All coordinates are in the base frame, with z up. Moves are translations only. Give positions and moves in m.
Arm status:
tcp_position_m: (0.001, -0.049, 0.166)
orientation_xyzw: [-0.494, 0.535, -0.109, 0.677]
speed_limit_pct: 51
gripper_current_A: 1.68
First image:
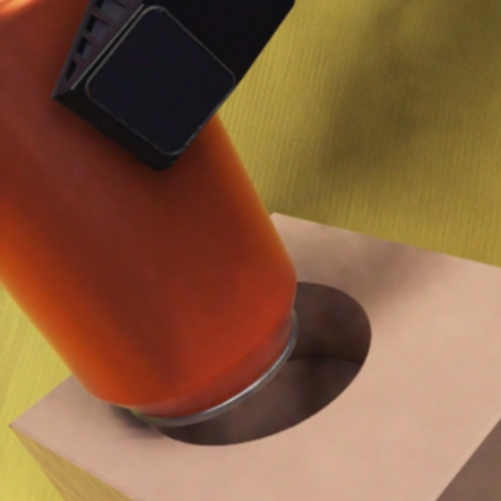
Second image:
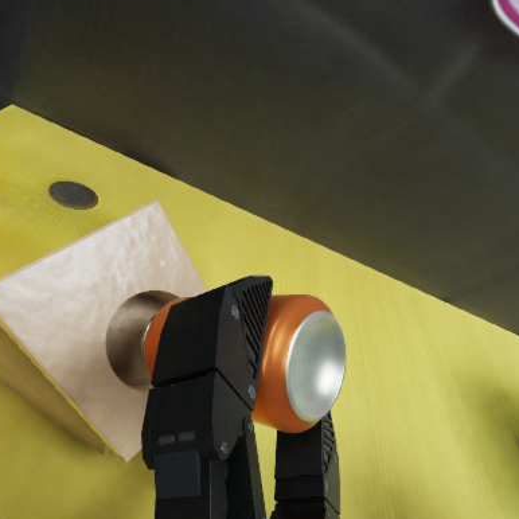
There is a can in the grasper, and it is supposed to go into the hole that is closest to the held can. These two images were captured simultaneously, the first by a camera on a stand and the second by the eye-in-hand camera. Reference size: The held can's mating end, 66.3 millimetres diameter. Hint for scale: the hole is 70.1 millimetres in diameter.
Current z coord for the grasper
0.166
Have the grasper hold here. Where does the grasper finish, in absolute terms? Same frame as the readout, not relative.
(0.001, -0.049, 0.166)
